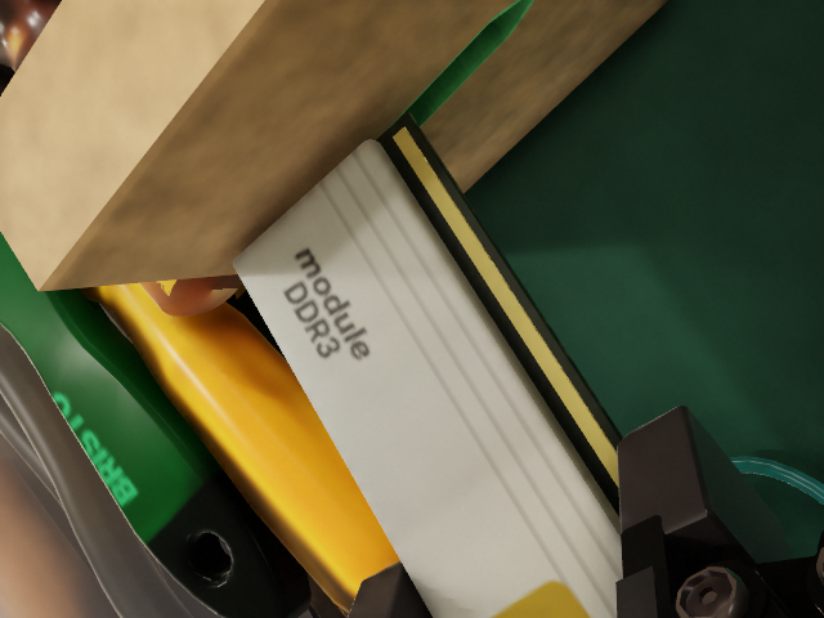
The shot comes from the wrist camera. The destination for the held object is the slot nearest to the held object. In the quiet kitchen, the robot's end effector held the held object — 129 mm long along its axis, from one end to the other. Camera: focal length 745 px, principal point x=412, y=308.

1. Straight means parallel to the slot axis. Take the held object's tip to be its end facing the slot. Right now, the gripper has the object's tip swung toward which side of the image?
Right
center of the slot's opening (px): x=442, y=88
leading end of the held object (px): x=319, y=191
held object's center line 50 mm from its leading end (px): x=536, y=546
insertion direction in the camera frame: [-0.59, -0.79, 0.20]
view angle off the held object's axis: 68°
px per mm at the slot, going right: 7.8
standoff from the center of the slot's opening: 2.4 mm
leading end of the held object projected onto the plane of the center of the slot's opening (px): x=309, y=177
